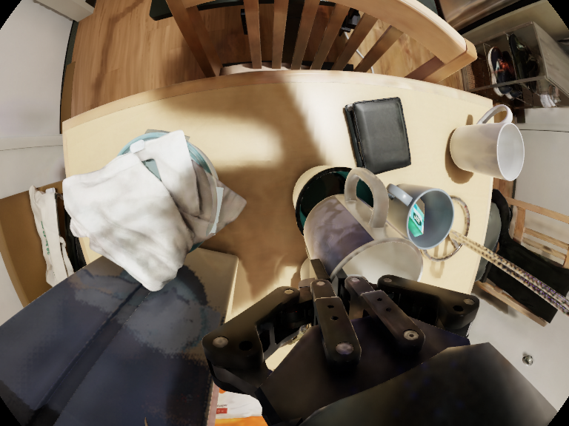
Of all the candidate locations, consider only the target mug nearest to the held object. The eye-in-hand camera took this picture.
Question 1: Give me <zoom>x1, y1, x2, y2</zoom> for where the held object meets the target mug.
<zoom>210, 130, 390, 310</zoom>
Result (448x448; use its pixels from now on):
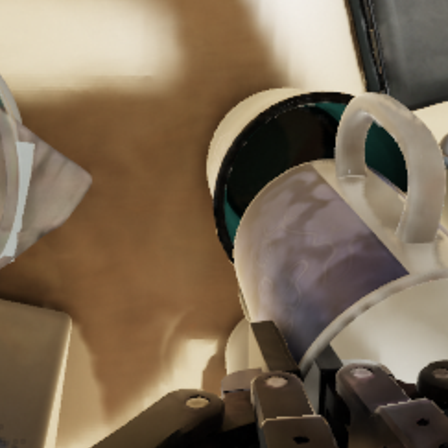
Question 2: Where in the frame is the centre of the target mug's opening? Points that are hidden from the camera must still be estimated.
(325, 203)
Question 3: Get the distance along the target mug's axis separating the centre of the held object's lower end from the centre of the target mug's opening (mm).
33.7 mm
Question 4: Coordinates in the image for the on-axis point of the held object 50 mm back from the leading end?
(366, 310)
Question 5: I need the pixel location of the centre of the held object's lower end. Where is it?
(323, 245)
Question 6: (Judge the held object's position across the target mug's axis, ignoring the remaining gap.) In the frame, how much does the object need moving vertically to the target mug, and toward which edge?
8.6 mm, toward the top edge
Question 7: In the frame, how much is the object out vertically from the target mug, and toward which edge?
8.6 mm, toward the bottom edge
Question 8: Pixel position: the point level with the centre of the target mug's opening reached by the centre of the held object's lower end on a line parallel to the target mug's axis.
(303, 222)
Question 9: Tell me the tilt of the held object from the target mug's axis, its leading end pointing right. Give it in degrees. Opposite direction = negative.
-3
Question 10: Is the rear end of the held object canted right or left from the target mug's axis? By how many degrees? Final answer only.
right, 3 degrees
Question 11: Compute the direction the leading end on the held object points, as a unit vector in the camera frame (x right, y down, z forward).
[-0.09, -0.38, 0.92]
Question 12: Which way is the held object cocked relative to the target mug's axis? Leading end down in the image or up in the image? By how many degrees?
up, 8 degrees
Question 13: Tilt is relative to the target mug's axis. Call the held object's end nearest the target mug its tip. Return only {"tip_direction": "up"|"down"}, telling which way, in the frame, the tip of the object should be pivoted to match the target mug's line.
{"tip_direction": "down"}
